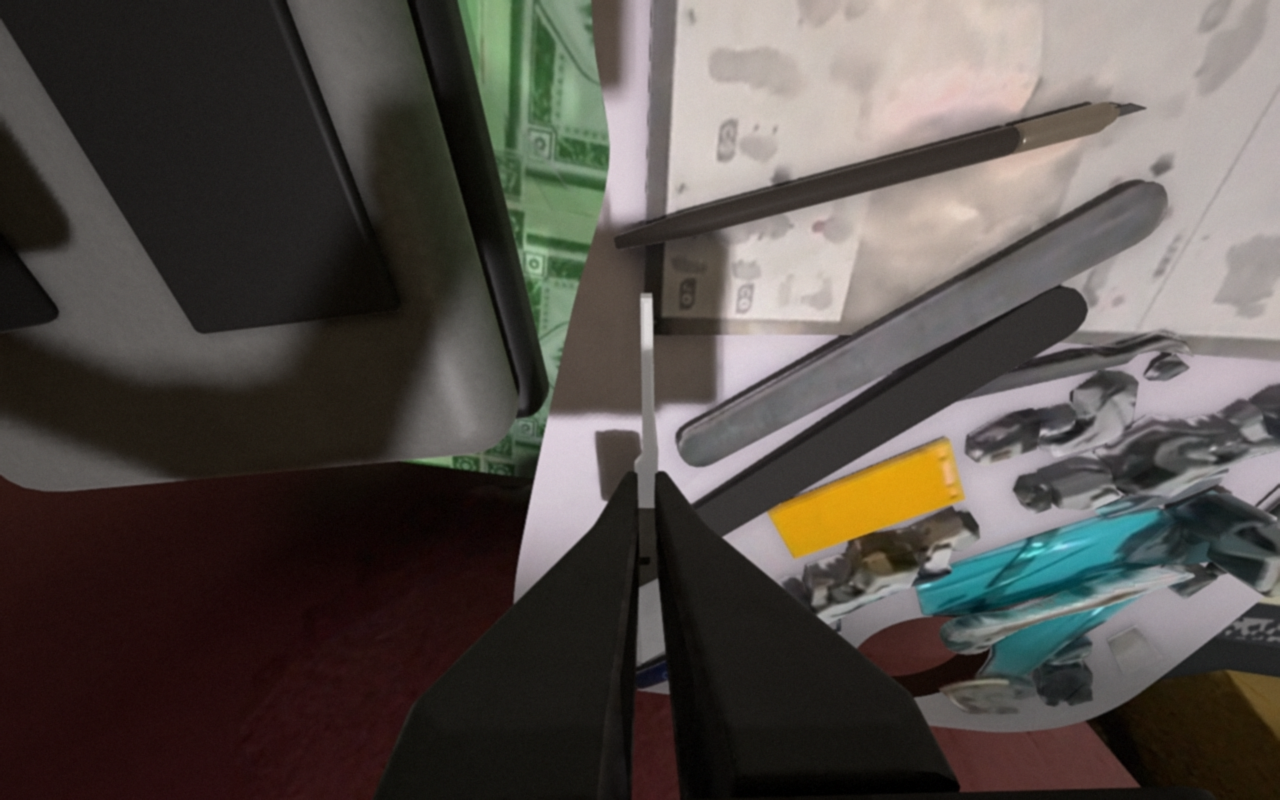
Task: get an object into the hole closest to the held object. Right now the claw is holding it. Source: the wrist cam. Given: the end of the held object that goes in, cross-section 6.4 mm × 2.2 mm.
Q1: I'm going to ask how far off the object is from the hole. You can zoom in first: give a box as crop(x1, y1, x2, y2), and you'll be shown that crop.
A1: crop(540, 380, 760, 600)
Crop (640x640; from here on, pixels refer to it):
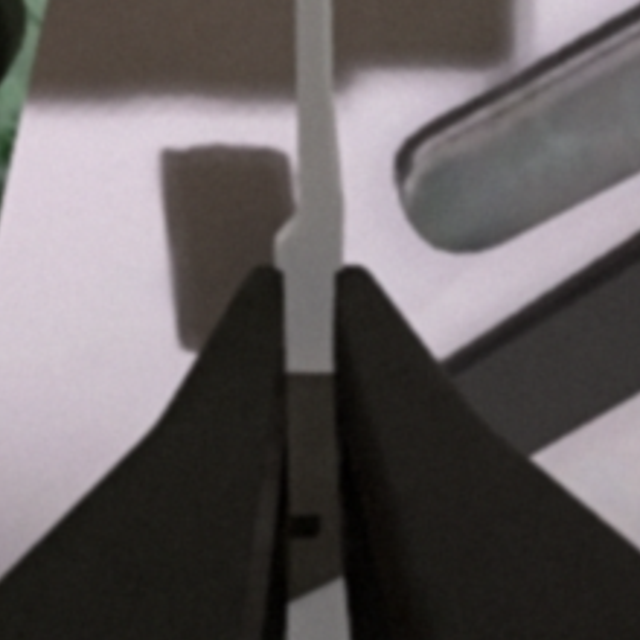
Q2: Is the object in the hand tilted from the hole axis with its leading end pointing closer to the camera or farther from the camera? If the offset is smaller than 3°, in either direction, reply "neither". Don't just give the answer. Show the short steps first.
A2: If it were straight, the object would be seen about 49° from end-on
It's seen about 30° from end-on
Its back end leans 49 - 30 = 19° closer to the camera, so its leading end points farther from the camera
=> farther
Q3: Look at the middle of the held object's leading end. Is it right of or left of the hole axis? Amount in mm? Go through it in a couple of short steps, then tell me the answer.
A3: Leading end at [309, 365], hole at [286, 526]
Gap along the axis ≈ 22.7 mm
Pushed straight in, it lands at [317, 523]
Its miss has a component of 30.4 px right
Scale that way ≈ 8.95 px/mm
Offset = 30.4 / 8.95 = 3.4 mm
=> right, 3.4 mm
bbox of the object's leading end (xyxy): [279, 355, 339, 375]
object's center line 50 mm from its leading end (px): [300, 13]
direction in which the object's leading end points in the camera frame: [0.03, 0.70, 0.71]
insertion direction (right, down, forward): [0.04, 0.90, 0.44]
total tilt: 19°
